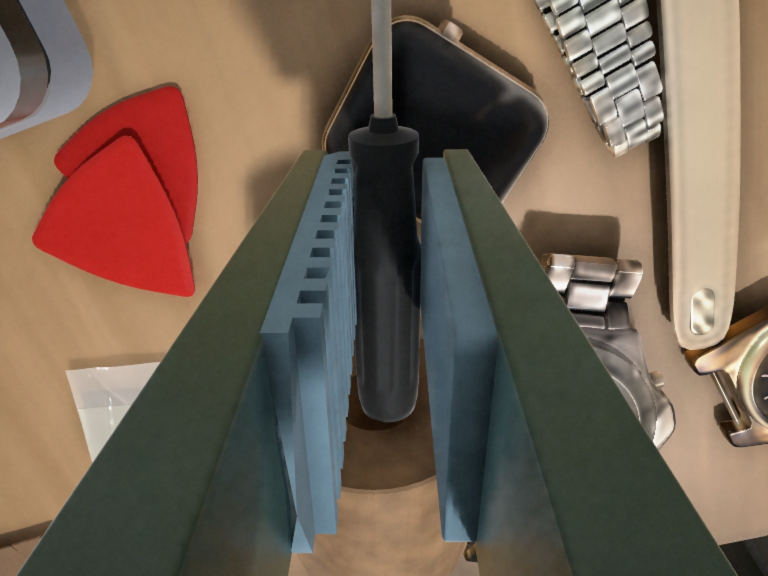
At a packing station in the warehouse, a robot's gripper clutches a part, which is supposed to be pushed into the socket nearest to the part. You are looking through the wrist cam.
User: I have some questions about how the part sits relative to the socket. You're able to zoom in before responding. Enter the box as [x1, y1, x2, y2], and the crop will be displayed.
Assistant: [210, 190, 590, 570]
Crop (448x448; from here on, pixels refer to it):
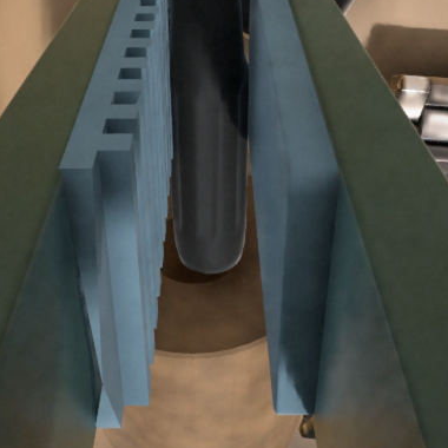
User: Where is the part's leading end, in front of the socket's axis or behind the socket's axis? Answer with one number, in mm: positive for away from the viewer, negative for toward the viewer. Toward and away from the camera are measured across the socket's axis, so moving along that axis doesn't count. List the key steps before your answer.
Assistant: Leading end at (210, 256), socket at (195, 246)
Gap along the axis ≈ 2.5 mm
Pushed straight in, it lands at (210, 267)
Its miss has a component of 22.0 px toward the viewer
Scale that way ≈ 4.93 px/mm
Offset = 22.0 / 4.93 = 4.5 mm
Answer: -4.5
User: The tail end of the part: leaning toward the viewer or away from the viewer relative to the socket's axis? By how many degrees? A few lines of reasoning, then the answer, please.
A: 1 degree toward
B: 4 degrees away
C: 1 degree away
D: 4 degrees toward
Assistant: Leading end at (210, 256)
30 mm back along its center line: (206, 76)
If it were straight, that would be at (206, 84)
The difference has a component of 8.5 px away from the viewer
At about 4.34 px/mm, that's 8.5 / 4.34 = 2.0 mm
Its tail end leans asin(2.0 / 30) = 4° that way, so its leading end points toward the viewer
Answer: B
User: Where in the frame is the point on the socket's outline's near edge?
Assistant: (196, 283)
